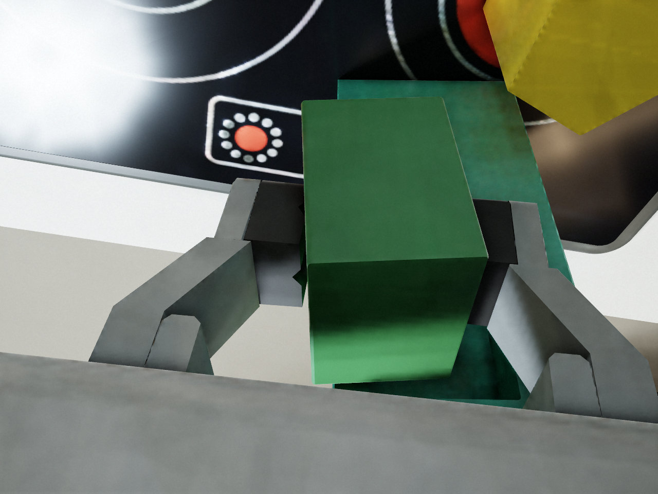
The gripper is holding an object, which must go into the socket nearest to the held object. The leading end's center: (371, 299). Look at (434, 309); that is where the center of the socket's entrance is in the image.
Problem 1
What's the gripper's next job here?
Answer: Turn the object 4° clockwise, as seen from its rear end. Move the object 14 mm right and 3 mm away from the camera. Then guide it straight in.
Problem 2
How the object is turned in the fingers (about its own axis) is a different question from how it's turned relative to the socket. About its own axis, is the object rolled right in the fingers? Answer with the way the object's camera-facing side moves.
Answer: Yes
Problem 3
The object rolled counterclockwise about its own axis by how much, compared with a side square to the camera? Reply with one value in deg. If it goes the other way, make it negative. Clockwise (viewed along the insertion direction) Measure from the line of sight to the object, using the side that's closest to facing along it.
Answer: 10
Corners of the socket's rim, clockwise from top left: (364, 236), (488, 238), (521, 400), (368, 397)
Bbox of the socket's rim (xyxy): [364, 236, 521, 400]
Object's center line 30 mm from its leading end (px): (381, 197)
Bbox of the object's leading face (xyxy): [306, 228, 450, 386]
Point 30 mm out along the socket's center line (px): (457, 212)
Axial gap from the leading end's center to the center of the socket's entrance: 4 mm
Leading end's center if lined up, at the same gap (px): (437, 297)
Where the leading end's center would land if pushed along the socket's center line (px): (370, 310)
